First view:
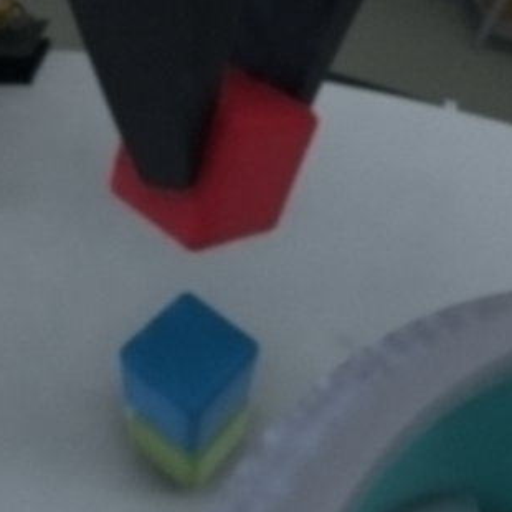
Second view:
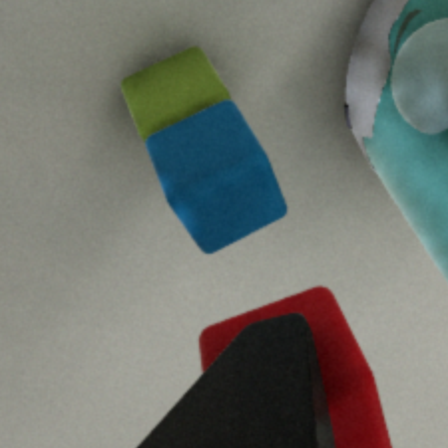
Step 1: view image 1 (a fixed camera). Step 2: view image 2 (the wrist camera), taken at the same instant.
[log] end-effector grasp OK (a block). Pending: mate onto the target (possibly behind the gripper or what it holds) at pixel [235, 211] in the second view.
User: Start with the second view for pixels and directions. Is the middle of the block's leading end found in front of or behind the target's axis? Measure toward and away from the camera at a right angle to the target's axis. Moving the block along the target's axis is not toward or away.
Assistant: in front
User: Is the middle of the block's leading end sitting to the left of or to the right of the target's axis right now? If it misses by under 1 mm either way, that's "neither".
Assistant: left
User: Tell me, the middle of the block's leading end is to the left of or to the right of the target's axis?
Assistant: left
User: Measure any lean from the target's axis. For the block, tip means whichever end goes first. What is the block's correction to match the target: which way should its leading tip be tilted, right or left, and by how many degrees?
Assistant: Left, 5 degrees
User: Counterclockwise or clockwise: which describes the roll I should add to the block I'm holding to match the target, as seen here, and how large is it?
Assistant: Counterclockwise, 6°.
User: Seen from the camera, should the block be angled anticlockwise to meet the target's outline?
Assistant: Yes
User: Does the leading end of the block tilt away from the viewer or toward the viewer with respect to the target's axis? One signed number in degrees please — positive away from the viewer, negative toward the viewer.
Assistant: 21
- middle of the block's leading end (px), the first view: [191, 213]
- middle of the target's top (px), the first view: [189, 345]
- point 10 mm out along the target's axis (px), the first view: [191, 320]
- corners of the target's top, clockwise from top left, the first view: [116, 349], [187, 286], [262, 341], [194, 412]
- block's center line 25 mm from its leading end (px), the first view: [232, 90]
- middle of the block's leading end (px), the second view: [278, 345]
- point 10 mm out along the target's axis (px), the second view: [250, 240]
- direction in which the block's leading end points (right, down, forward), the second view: [-0.25, -0.45, 0.86]
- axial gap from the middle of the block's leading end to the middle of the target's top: 38 mm
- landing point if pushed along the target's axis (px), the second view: [216, 214]
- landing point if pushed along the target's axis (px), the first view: [182, 329]
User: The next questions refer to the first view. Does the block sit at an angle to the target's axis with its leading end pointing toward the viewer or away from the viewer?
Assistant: toward
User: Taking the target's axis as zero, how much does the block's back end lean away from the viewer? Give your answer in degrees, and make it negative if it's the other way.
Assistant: 20
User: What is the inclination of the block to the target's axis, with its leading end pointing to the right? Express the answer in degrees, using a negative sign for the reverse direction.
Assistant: -10
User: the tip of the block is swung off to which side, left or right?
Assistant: left
